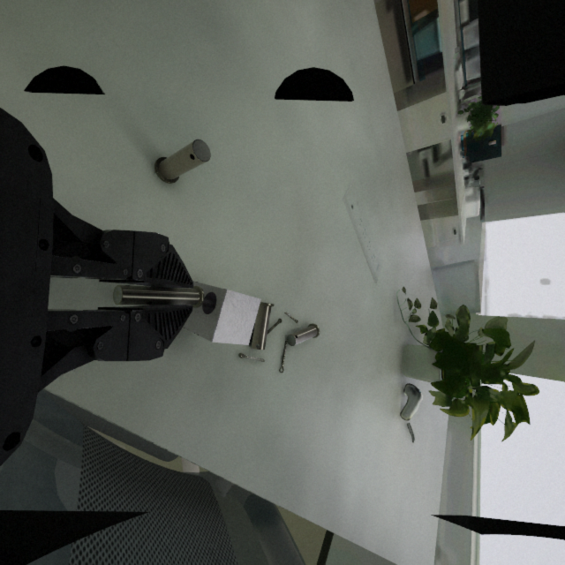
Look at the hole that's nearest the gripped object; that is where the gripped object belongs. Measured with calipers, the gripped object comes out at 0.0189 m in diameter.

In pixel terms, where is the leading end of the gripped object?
(197, 296)
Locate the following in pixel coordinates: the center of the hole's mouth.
(209, 303)
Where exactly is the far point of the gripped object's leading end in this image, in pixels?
(190, 295)
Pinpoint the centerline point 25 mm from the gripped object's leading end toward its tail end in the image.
(170, 296)
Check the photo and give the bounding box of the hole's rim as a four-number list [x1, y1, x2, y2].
[202, 292, 216, 314]
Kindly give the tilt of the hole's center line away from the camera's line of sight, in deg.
55 deg
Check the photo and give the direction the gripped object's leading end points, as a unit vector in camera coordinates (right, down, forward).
[0.56, 0.06, 0.82]
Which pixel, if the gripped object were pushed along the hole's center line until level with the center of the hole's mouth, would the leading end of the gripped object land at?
(207, 299)
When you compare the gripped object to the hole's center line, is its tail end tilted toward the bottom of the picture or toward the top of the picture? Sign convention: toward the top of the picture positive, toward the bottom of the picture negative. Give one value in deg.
-10
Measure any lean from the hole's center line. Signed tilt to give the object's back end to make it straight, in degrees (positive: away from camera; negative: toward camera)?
+6°
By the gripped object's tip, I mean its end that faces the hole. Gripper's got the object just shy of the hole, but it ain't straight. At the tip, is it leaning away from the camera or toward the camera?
Away
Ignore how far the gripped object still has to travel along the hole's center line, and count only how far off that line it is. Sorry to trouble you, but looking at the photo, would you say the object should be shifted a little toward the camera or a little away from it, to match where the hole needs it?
toward
